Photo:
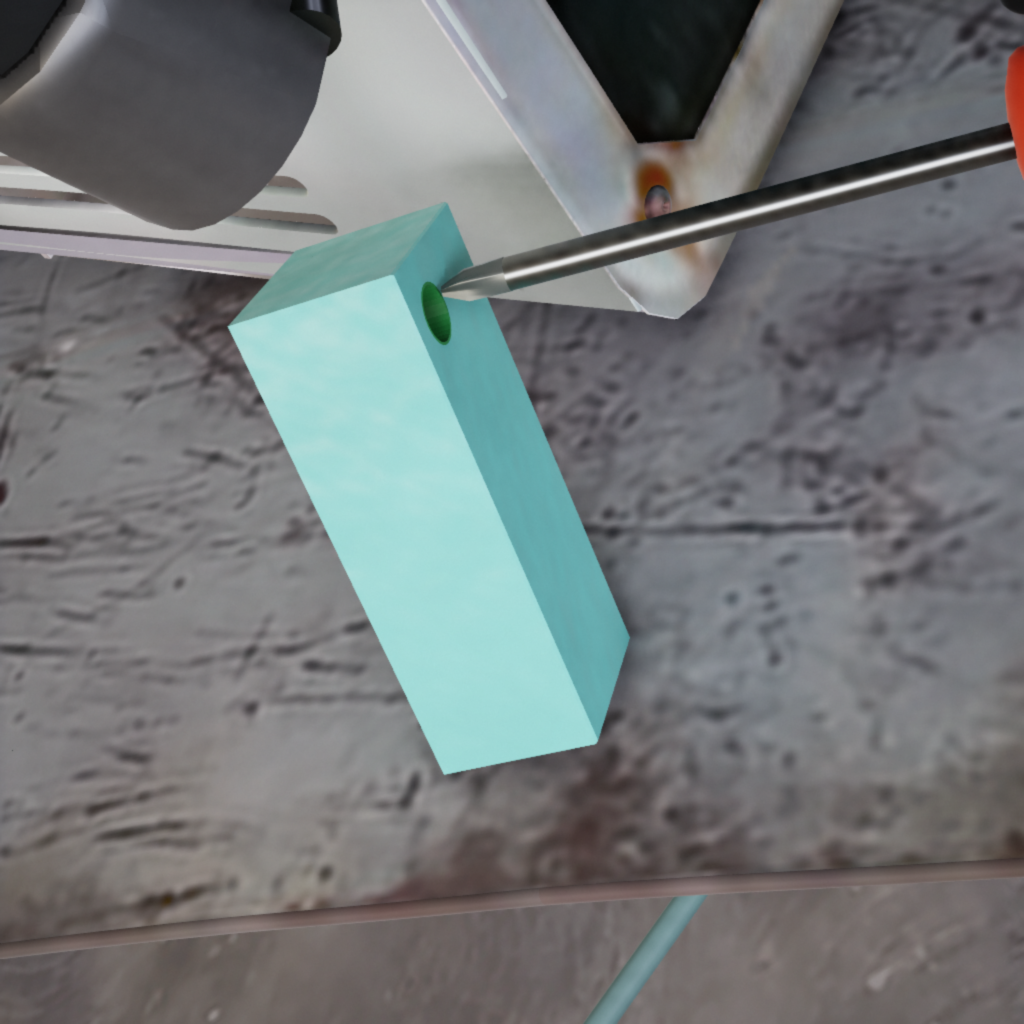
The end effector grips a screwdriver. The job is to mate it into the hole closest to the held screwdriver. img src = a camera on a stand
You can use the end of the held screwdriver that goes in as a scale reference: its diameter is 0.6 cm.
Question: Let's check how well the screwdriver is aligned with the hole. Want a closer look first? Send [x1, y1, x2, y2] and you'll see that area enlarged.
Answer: [360, 190, 560, 390]
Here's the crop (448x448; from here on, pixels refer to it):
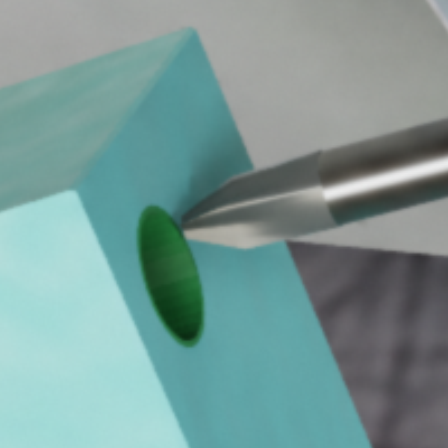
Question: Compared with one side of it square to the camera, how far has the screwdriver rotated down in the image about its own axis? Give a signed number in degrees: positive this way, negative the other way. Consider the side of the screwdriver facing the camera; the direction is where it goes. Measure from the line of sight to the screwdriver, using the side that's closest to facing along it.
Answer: +29.2
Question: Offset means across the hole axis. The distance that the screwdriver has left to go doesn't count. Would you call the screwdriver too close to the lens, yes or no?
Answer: No
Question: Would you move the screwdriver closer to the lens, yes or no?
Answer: Yes
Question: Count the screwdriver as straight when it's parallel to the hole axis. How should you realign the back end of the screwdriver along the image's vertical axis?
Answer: Tilt it up
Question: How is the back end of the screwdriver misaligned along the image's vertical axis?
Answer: Tilted down
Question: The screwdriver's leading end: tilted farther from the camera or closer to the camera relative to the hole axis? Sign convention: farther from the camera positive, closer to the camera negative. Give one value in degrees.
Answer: -6.1
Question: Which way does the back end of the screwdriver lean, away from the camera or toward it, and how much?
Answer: Away from the camera, 6.1 degrees.
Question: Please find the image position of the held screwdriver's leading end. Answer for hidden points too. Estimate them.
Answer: (183, 227)
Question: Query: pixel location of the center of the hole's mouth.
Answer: (171, 276)
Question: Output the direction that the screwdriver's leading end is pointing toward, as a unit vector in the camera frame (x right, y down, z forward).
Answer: [-0.94, 0.22, 0.26]
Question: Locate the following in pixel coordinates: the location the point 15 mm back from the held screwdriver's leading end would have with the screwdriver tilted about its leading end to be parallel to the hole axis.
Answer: (361, 172)
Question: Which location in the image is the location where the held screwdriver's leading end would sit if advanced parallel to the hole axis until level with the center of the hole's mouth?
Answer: (170, 231)
